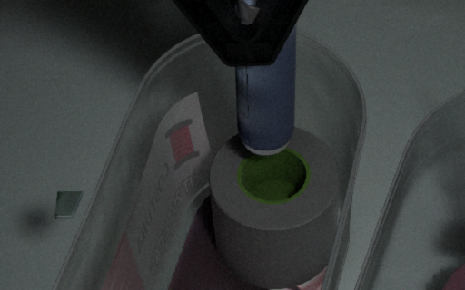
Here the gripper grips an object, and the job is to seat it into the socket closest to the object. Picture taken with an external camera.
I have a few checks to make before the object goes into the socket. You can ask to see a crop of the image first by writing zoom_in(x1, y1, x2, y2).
zoom_in(190, 40, 430, 280)
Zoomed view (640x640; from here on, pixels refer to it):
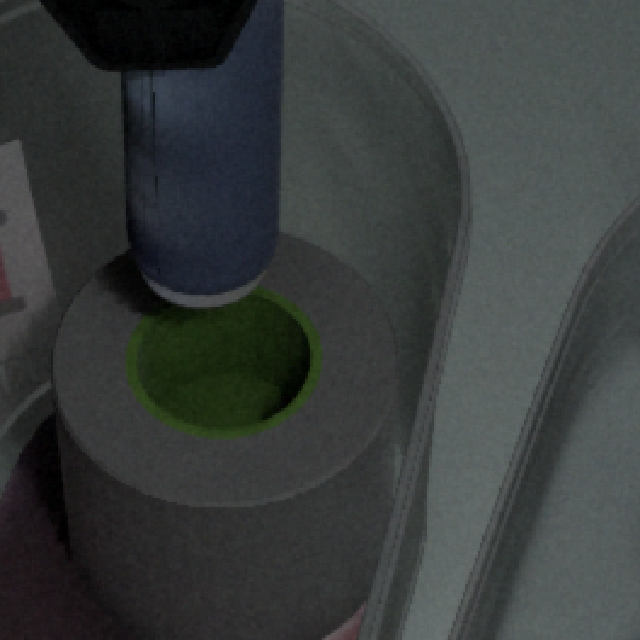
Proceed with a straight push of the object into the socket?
No. Swing the object's top 3° left, pivoting on its bottom. Move the object 1.9 mm right and 3.0 mm towards the camera. Then guide it straight in.
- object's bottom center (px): (203, 262)
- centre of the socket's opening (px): (223, 358)
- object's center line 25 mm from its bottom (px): (208, 113)
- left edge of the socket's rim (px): (136, 362)
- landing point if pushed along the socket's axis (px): (206, 338)
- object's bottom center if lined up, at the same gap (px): (221, 282)
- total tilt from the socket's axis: 3°
